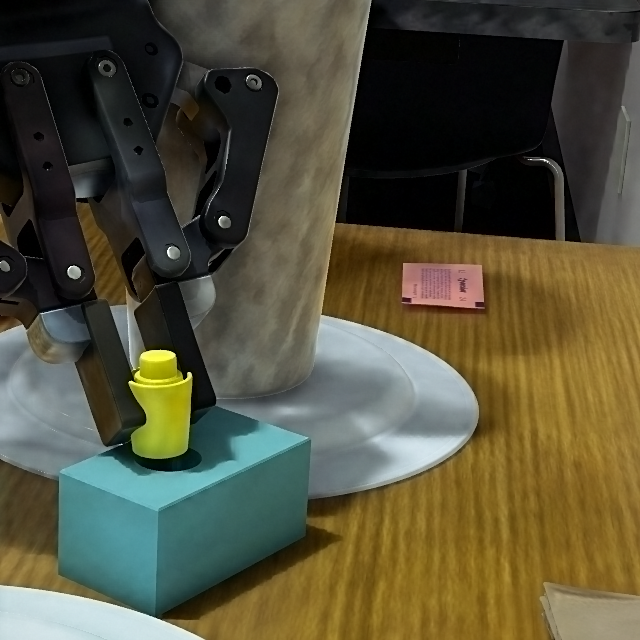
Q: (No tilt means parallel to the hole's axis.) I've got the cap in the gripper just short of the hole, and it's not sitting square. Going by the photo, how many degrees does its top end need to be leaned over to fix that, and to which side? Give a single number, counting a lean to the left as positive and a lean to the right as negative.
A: -2.9°
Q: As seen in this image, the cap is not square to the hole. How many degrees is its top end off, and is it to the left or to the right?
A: 2.9 degrees, to the left
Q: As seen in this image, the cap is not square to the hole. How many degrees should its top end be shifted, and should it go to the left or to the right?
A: 2.9 degrees, to the right
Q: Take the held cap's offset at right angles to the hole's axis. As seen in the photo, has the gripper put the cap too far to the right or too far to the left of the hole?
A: It has put it too far to the left.
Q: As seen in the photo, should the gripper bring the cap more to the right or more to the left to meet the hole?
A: It should bring it more to the right.
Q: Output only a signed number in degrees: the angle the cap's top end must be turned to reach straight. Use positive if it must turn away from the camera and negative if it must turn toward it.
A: -1.6
